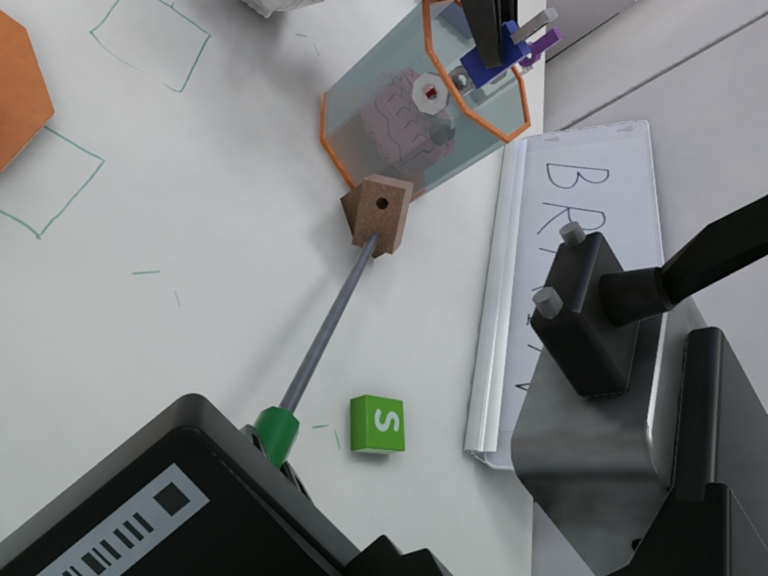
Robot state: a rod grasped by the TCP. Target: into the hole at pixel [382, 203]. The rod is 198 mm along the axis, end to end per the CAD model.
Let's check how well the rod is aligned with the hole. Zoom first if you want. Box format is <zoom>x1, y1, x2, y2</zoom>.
<zoom>320, 190, 420, 290</zoom>
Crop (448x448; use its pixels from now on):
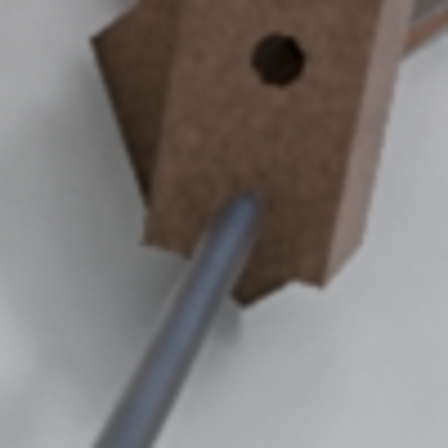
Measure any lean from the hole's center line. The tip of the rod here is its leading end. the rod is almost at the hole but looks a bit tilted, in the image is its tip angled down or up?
its tip is angled up.
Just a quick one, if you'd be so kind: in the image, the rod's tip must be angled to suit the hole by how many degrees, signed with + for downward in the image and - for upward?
+15°
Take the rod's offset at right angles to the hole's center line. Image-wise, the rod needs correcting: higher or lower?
Higher
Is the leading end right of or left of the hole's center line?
Left
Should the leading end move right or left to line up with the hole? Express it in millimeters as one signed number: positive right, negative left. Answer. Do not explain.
4
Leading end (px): (250, 198)
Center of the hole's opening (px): (278, 60)
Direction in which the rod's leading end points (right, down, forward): [0.21, -0.52, 0.82]
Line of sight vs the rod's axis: 30°
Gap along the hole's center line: 1 mm
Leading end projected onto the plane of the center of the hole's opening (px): (251, 197)
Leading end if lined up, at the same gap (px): (277, 61)
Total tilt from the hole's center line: 15°
